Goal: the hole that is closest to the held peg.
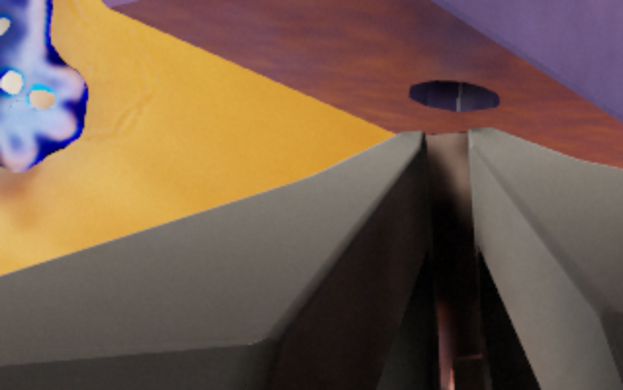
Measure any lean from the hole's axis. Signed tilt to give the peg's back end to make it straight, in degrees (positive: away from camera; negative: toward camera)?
-18°

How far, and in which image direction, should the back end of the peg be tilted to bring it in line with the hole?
9° to the left

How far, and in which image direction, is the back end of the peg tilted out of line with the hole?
9° to the right

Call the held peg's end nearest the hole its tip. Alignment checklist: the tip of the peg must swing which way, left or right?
right
